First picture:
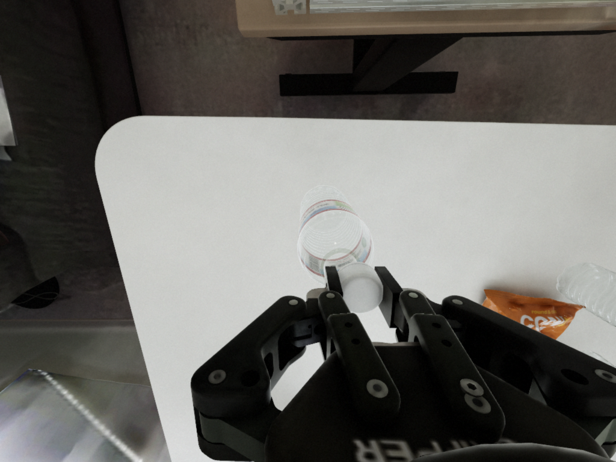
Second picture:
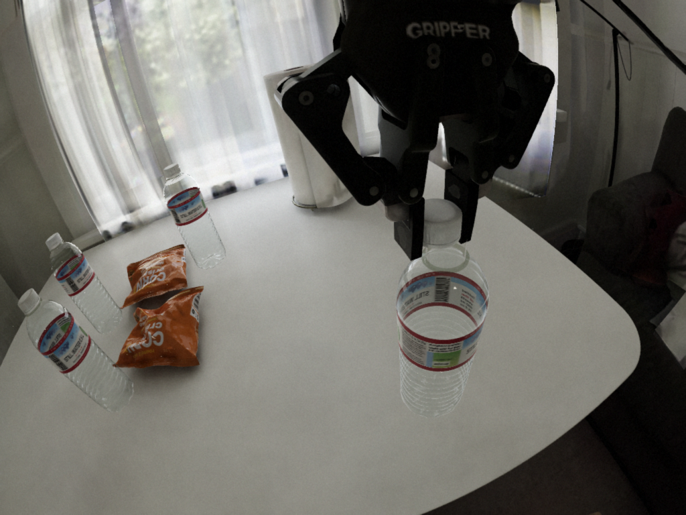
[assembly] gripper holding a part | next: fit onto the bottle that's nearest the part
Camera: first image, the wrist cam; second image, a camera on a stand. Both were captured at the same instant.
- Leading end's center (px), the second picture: x=435, y=232
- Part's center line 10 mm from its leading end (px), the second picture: x=436, y=217
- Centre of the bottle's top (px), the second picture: x=445, y=255
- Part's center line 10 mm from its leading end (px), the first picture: x=359, y=290
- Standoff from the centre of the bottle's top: 19 mm
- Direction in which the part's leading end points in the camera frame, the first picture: [0.00, -0.29, 0.96]
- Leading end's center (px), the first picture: x=356, y=282
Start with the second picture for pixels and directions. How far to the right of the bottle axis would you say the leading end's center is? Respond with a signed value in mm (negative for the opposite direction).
-6
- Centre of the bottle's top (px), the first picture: x=340, y=268
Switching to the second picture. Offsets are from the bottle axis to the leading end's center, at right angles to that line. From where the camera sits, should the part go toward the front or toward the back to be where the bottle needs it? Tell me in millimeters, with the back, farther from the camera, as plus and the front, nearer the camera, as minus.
+4 mm
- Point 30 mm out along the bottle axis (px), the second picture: x=447, y=212
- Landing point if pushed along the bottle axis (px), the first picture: x=351, y=268
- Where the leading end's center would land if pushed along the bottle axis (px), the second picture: x=435, y=258
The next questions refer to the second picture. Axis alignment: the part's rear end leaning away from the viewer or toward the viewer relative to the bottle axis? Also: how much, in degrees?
Toward, 2°
